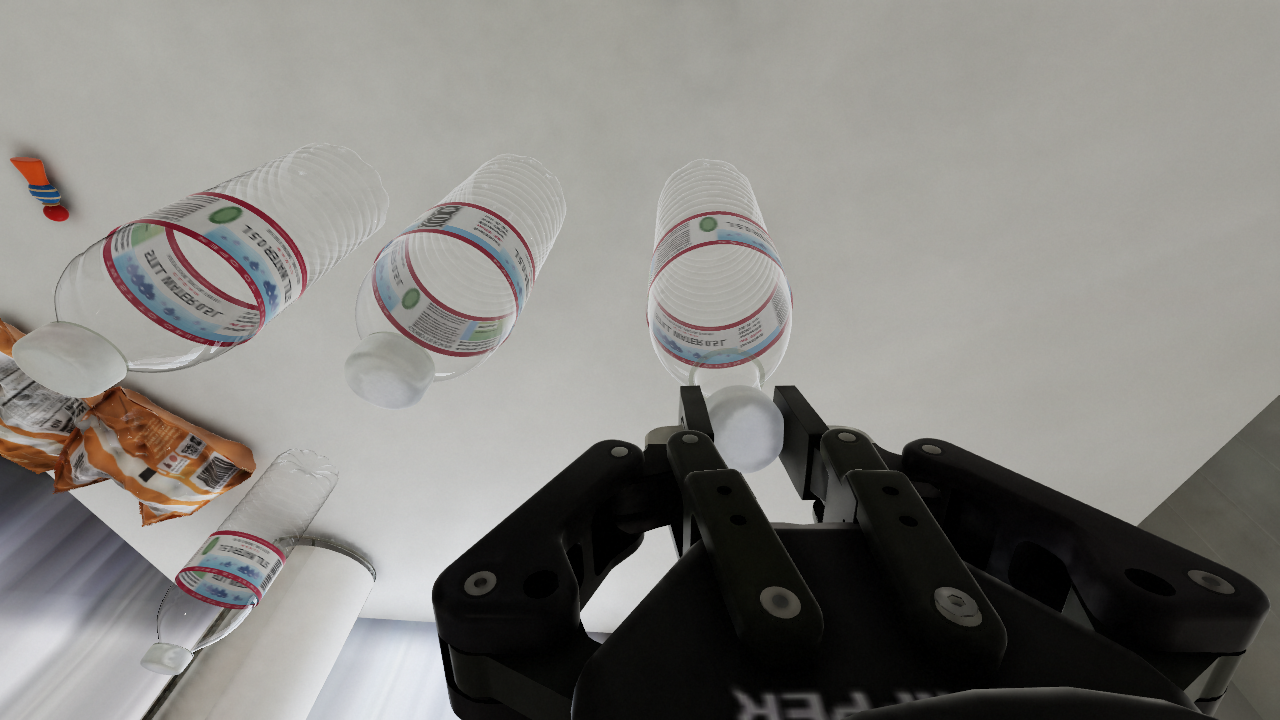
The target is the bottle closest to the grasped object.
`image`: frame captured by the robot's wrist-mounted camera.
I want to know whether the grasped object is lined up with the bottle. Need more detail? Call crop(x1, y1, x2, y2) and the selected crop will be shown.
crop(660, 340, 820, 500)
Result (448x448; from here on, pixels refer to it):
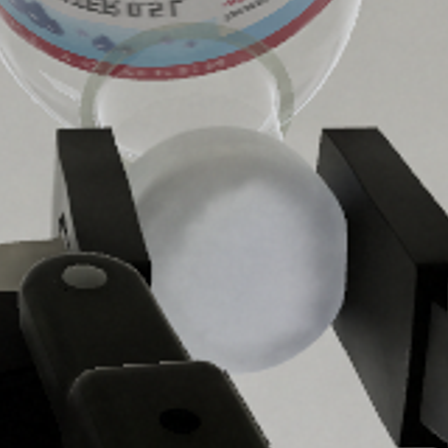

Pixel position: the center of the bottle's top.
(193, 162)

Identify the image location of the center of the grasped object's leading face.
(216, 236)

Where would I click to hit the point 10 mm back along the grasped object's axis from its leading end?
(232, 262)

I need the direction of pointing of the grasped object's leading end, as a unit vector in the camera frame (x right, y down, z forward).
[0.01, -0.17, 0.99]

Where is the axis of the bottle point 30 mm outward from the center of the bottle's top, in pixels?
(219, 350)

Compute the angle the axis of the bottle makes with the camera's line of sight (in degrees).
43

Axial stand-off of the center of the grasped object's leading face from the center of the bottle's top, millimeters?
7.4 mm

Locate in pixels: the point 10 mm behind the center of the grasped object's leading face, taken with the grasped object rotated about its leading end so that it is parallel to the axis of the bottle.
(226, 297)

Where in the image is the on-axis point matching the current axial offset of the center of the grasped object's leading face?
(199, 204)

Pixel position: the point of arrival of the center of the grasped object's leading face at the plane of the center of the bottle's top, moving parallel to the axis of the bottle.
(210, 194)

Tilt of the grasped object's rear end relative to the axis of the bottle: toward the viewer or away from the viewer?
Toward

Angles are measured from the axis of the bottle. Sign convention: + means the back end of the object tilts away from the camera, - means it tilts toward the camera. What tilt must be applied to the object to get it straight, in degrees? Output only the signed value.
+27

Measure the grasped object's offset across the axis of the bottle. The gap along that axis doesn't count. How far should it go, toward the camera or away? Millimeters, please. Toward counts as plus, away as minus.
+5.8 mm

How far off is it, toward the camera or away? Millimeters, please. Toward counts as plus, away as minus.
-5.8 mm

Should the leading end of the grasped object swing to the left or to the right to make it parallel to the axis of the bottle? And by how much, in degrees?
8° right
